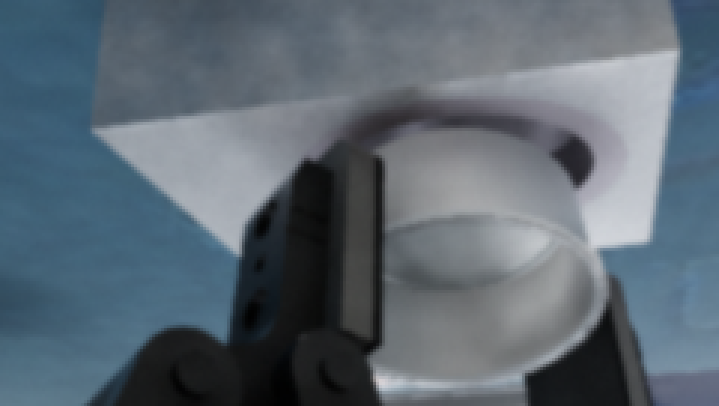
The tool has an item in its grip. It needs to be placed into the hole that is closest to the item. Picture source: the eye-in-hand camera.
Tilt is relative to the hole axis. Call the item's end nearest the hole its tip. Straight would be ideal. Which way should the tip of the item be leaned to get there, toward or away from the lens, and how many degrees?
Toward the lens, 18.6°

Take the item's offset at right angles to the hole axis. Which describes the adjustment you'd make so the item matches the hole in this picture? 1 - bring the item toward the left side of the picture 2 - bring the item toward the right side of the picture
2
